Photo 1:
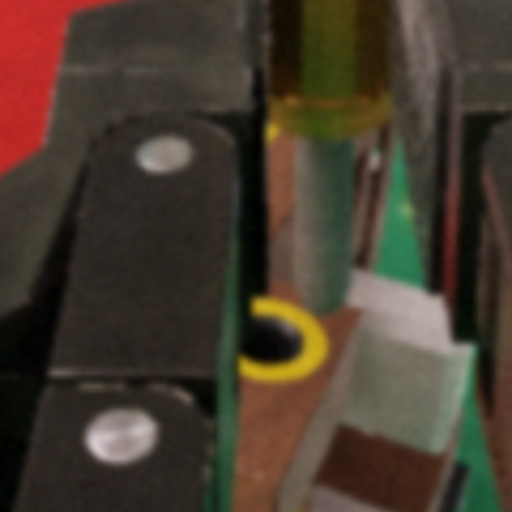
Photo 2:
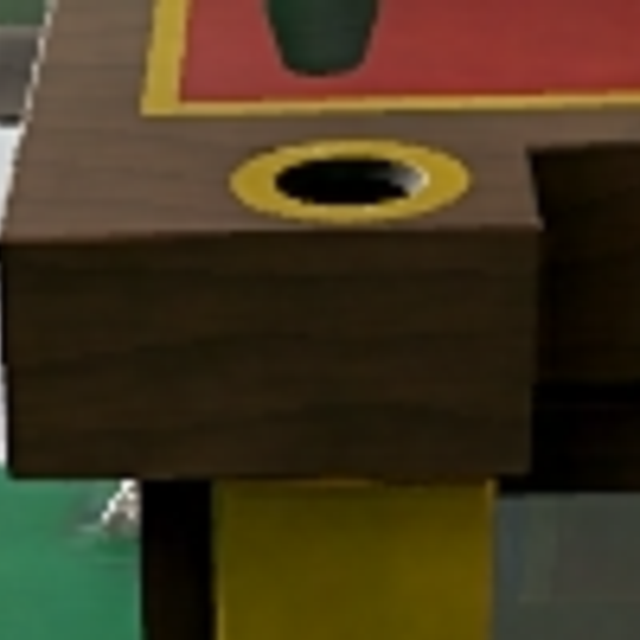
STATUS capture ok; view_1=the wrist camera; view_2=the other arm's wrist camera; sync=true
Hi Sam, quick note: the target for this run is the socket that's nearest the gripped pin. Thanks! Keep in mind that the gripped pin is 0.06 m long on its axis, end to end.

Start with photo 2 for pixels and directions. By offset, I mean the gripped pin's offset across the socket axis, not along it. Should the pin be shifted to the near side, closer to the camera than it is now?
No

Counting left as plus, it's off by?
1.4 mm

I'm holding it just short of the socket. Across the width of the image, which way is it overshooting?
To the left.

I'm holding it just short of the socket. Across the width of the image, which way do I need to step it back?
To the right.

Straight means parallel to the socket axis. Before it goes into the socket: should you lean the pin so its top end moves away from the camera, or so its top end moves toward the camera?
toward

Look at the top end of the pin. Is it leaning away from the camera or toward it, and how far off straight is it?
Away from the camera, 7 degrees
